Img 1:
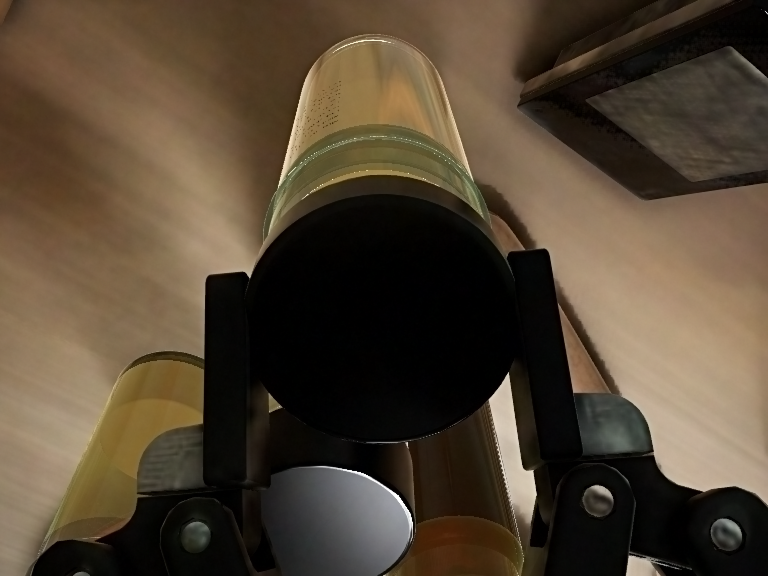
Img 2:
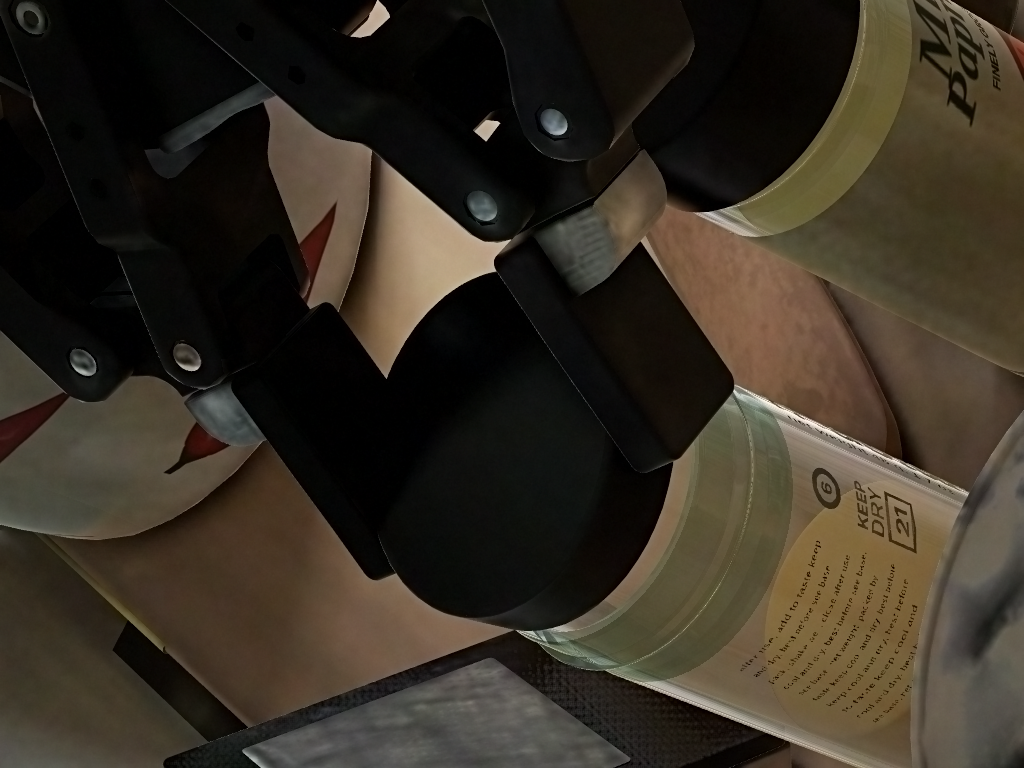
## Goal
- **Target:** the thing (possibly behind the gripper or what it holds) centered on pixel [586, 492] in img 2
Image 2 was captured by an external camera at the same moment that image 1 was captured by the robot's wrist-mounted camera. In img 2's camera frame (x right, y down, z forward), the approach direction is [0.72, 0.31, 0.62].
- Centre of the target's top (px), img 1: (378,267)
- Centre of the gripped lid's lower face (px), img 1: (381,301)
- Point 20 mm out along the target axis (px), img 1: (380,324)
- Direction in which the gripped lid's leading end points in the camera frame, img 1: [-0.01, -0.40, 0.92]
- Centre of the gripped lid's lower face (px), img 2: (546,455)
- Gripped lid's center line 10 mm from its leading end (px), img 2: (497,444)
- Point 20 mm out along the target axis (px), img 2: (486,450)
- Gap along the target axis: 7.8 mm
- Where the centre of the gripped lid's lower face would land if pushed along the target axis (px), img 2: (584,471)
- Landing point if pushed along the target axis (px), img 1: (381,280)
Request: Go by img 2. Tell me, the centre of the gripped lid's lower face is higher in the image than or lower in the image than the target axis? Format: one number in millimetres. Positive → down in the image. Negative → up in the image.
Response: -2.7
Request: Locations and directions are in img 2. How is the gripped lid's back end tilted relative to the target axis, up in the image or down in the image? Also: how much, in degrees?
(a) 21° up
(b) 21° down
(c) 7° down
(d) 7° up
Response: c
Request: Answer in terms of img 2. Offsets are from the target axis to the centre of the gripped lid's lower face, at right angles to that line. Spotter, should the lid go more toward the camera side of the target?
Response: Yes
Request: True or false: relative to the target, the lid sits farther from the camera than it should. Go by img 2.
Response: True
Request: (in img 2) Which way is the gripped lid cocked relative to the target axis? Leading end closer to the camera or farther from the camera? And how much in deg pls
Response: 5° farther
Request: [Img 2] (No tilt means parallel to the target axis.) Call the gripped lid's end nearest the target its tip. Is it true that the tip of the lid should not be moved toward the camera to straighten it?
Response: No
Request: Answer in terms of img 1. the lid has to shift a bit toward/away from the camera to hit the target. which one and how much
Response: toward, 3.3 mm
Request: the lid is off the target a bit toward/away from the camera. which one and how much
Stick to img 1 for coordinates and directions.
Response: away, 3.3 mm
